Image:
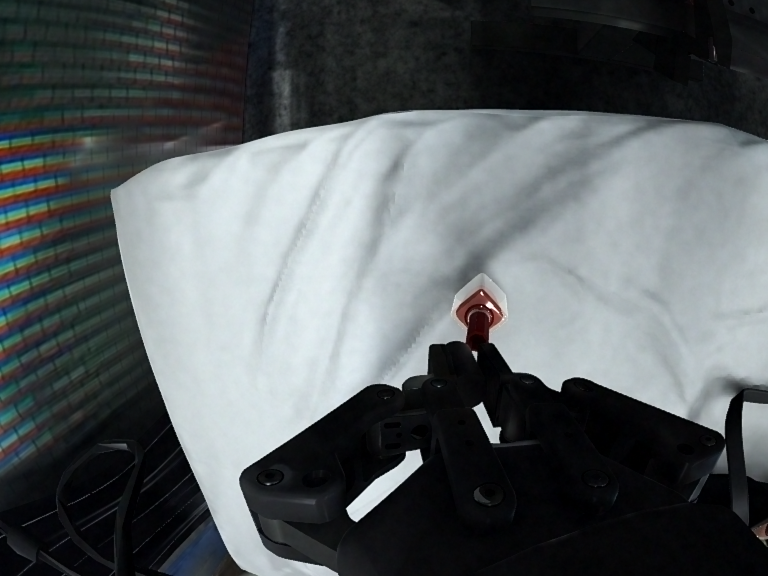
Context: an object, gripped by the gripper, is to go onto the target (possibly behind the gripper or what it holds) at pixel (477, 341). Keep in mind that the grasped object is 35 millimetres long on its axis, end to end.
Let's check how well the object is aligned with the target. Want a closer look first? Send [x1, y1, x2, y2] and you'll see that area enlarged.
[410, 290, 530, 410]
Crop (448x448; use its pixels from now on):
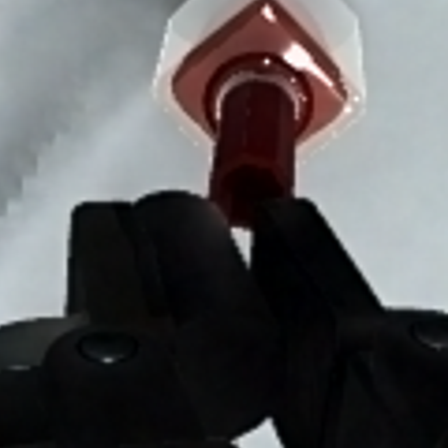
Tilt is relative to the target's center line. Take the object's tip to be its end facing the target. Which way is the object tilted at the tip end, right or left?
Left
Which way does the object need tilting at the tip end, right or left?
Right
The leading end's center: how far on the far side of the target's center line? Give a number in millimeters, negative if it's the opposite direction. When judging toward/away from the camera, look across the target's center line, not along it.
-2.0
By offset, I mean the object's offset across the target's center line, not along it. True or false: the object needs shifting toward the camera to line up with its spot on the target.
False
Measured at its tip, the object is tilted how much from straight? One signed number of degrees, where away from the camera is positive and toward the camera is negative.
+6.5°
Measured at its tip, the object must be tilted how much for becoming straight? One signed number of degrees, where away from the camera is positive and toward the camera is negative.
-6.5°
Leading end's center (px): (167, 248)
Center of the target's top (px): (250, 193)
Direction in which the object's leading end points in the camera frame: [0.01, -0.25, 0.97]
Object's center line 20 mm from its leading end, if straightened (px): (150, 332)
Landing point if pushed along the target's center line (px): (182, 172)
